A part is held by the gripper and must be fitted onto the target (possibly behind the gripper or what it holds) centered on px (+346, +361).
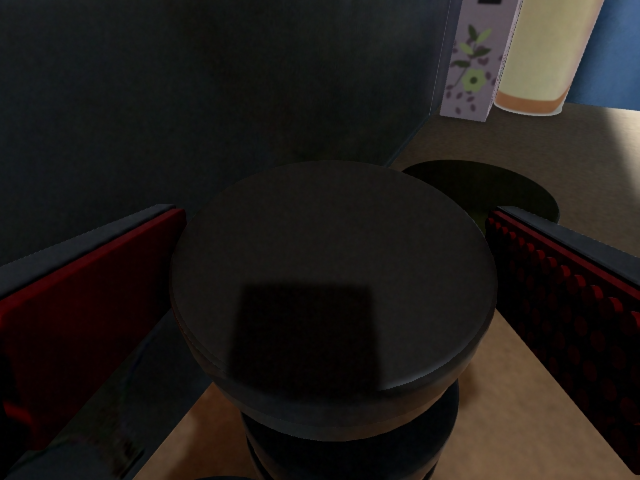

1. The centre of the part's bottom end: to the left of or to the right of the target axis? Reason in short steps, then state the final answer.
Leading end at x=330, y=302, target at x=346, y=361
Gap along the axis ≈ 34.3 mm
Pushed straight on, it lands at x=327, y=371
Its miss has a component of 18.0 px to the left
Scale that way ≈ 2.82 px/mm
Offset = 18.0 / 2.82 = 6.4 mm
=> left
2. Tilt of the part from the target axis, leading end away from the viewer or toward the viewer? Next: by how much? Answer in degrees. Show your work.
If it were straight, the part would be seen about 44° from end-on
It's seen about 37° from end-on
Its back end leans 44 - 37 = 7° toward the viewer, so its leading end points away from the viewer
=> away, 7°
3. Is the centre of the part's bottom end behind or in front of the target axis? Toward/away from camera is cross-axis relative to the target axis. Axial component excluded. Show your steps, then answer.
Leading end at x=330, y=302, target at x=346, y=361
Gap along the axis ≈ 34.3 mm
Pushed straight on, it lands at x=327, y=371
Its miss has a component of 10.9 px toward the viewer
Scale that way ≈ 2.45 px/mm
Offset = 10.9 / 2.45 = 4.4 mm
=> in front
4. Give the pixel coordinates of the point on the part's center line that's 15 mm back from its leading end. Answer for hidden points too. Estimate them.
x=331, y=268
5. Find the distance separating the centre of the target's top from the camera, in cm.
13.9 cm
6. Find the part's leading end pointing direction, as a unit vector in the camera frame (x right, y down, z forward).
[0.01, 0.72, 0.69]
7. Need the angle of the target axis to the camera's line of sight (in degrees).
35°
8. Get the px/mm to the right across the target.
2.8
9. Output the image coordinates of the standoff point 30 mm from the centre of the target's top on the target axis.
x=351, y=303
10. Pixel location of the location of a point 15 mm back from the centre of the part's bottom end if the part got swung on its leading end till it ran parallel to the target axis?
x=331, y=263
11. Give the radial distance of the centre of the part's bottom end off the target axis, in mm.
7.8 mm
